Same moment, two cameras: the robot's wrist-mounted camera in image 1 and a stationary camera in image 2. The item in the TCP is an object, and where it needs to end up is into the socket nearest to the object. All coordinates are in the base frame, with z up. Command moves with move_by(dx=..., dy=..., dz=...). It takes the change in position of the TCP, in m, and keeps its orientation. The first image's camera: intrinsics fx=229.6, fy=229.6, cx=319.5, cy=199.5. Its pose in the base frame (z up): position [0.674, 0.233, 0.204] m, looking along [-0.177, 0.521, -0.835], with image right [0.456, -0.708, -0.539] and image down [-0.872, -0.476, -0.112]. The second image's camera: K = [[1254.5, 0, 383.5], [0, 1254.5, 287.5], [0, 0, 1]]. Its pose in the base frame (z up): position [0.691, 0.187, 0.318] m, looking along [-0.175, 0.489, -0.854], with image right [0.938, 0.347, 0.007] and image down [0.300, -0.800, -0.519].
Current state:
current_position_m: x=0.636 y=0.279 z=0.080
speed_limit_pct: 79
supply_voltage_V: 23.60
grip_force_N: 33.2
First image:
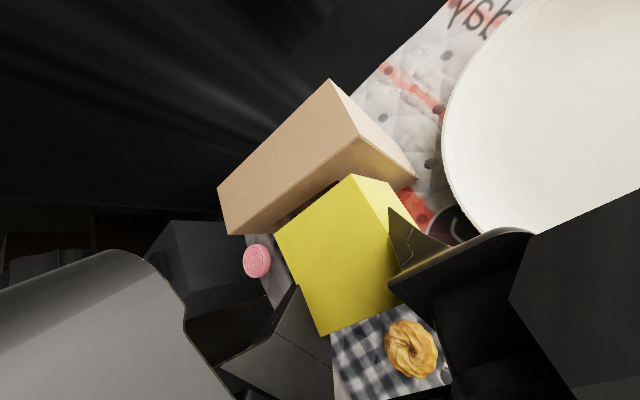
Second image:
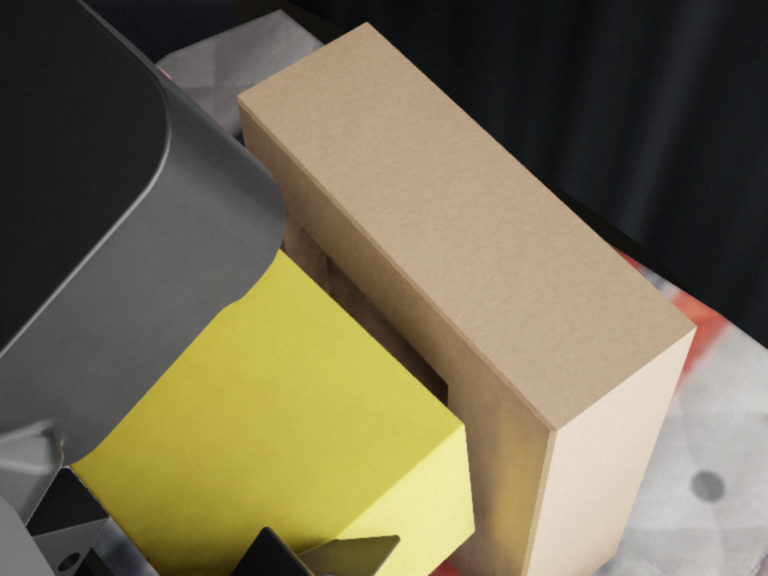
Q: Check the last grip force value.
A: 33.2 N
